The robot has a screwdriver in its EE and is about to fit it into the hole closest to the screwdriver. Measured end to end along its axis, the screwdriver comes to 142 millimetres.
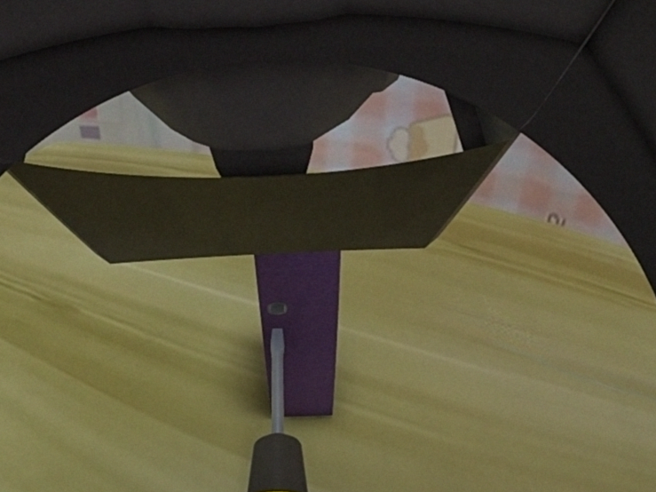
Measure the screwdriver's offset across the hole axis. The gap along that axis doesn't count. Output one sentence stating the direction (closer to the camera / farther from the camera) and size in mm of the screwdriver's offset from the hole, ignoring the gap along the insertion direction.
The screwdriver is 3.6 mm farther from the camera.
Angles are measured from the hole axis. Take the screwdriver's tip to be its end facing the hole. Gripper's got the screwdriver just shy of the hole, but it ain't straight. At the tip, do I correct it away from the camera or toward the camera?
Toward
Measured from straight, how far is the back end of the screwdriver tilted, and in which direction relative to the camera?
2°, toward the camera
